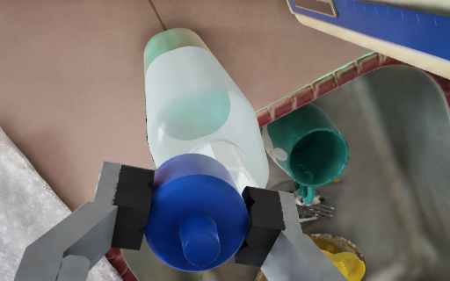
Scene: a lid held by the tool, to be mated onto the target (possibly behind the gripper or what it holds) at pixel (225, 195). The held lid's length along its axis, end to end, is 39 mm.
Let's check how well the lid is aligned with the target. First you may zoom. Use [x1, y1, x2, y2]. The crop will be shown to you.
[30, 11, 300, 281]
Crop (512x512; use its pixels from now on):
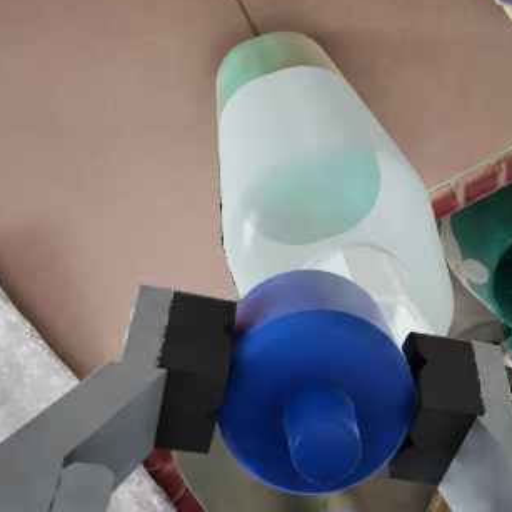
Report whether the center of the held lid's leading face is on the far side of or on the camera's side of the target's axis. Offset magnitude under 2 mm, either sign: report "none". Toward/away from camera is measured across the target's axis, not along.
Camera's side
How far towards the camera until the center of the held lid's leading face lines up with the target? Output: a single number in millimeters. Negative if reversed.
-7
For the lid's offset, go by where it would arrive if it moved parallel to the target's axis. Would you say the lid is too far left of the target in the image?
Yes
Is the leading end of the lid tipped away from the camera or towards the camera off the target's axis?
Away
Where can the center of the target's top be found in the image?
(371, 349)
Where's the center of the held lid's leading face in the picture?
(306, 349)
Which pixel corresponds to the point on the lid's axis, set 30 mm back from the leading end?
(321, 426)
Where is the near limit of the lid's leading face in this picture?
(282, 271)
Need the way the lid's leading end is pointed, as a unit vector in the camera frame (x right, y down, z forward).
[-0.14, -0.23, 0.96]
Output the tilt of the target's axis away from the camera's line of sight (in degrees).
31 deg
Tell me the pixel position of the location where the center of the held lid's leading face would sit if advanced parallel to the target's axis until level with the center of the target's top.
(302, 334)
